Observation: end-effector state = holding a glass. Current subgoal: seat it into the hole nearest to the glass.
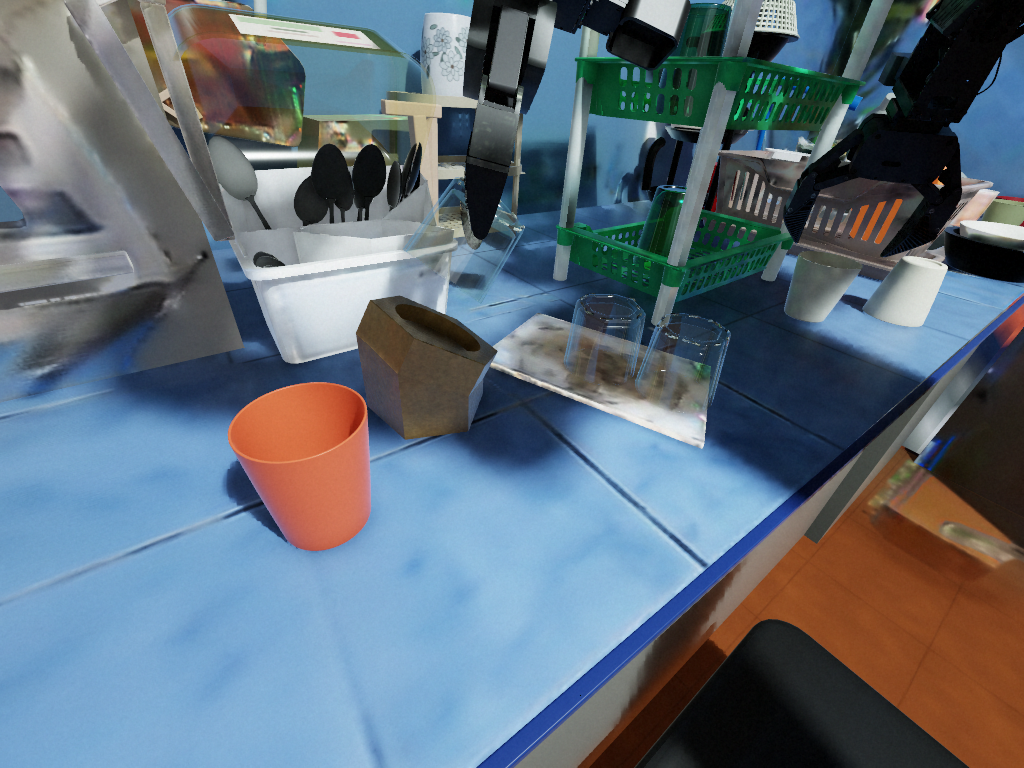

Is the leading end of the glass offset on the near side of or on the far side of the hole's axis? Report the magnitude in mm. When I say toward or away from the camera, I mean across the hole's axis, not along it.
Unclear from this view: somewhere between 8 mm to the near side and 6 mm to the far side. I'd look again from closer, or from another side.
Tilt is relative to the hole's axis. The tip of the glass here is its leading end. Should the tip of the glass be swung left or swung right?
It should be swung right.
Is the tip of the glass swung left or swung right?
It's swung left.
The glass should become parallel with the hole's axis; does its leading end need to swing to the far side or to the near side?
far side
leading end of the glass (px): [443, 277]
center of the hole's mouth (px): [439, 327]
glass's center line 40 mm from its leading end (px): [470, 235]
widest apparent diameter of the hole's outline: 95 px
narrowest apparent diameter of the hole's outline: 24 px
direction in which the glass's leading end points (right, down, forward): [-0.57, 0.82, 0.09]
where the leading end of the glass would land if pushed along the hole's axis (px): [422, 319]
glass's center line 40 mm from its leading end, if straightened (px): [464, 231]
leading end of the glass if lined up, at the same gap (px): [459, 285]
